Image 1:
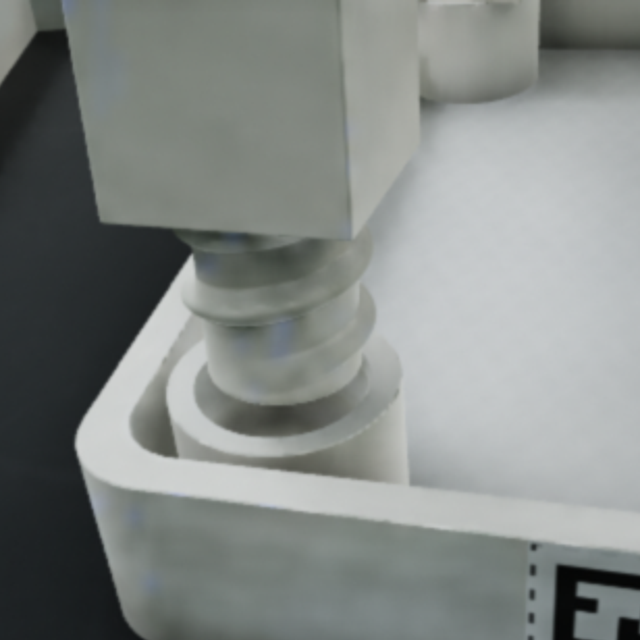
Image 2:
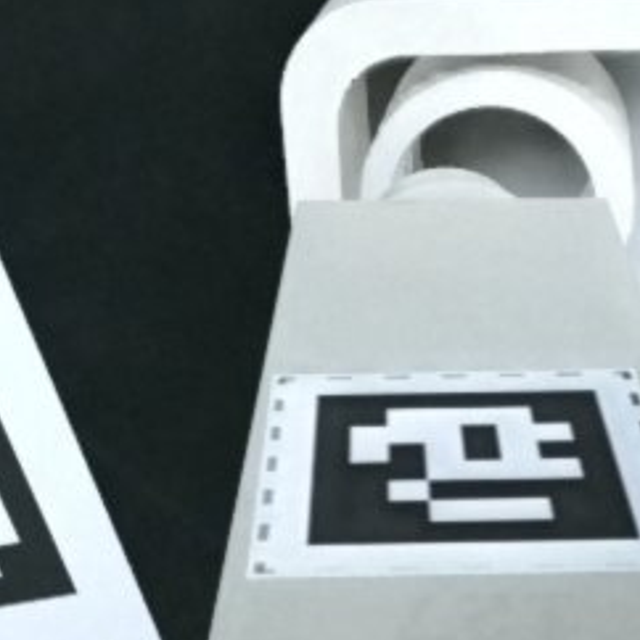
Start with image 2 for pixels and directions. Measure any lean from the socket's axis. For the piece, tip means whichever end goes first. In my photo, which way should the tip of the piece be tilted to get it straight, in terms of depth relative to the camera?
Toward the camera

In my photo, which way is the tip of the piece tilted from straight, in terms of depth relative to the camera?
Away from the camera

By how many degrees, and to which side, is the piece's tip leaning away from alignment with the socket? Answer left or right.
6 degrees, left

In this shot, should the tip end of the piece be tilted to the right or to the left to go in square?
It should be tilted to the right.

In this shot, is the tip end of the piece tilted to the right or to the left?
It's tilted to the left.

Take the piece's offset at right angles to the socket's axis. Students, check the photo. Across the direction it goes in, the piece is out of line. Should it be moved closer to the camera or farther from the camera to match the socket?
Closer

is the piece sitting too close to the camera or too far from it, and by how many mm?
too far from the camera, 3.9 mm

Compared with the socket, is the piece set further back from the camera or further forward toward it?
Further back

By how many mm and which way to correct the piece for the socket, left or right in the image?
4.4 mm right

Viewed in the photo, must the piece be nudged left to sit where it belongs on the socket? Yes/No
No
